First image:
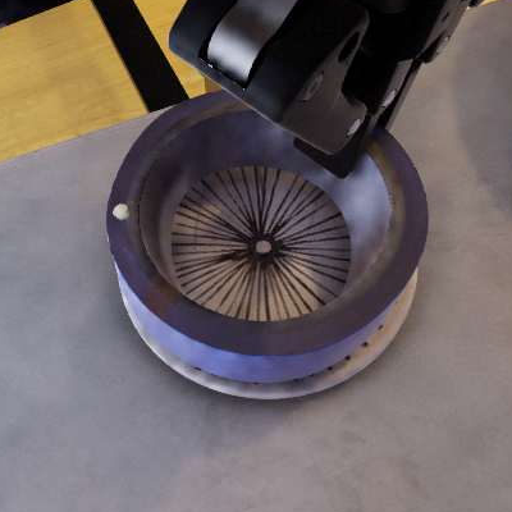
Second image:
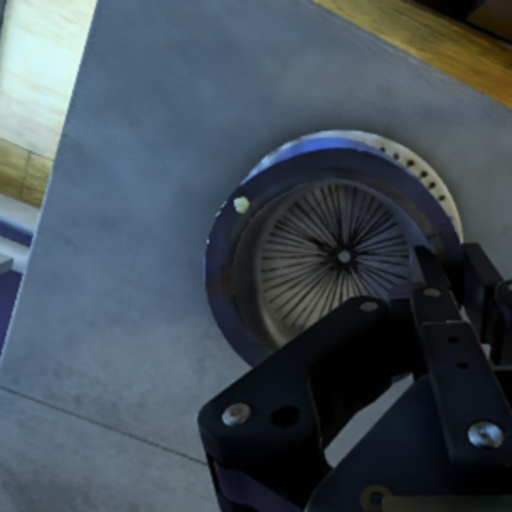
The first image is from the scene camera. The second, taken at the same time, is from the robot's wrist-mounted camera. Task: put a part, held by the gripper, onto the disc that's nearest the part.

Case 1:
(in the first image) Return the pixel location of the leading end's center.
(254, 239)
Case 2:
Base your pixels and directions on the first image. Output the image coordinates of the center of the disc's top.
(261, 247)
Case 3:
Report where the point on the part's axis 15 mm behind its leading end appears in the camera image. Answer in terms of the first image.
(255, 217)
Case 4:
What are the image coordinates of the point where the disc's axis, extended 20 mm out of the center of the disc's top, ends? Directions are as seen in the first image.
(262, 217)
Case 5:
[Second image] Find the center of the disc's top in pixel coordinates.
(343, 256)
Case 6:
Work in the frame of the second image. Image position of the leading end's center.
(335, 260)
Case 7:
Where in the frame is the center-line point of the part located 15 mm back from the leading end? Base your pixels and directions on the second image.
(333, 272)
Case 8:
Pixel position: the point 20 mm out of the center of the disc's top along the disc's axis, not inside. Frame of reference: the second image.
(342, 270)
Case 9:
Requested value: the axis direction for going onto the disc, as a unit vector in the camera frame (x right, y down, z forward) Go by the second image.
[0.00, -0.30, 0.95]
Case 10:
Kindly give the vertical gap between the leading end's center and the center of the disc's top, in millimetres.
8
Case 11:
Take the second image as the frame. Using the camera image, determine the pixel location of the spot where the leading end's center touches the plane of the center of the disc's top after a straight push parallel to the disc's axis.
(336, 254)
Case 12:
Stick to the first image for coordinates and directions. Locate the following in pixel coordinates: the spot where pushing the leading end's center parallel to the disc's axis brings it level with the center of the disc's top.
(254, 251)
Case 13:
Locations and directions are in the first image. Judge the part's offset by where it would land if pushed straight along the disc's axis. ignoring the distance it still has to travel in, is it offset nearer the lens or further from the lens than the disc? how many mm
nearer the lens, 2 mm
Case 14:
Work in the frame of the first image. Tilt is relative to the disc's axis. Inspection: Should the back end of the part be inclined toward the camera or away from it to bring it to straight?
The back end should be inclined 2° away from the camera.
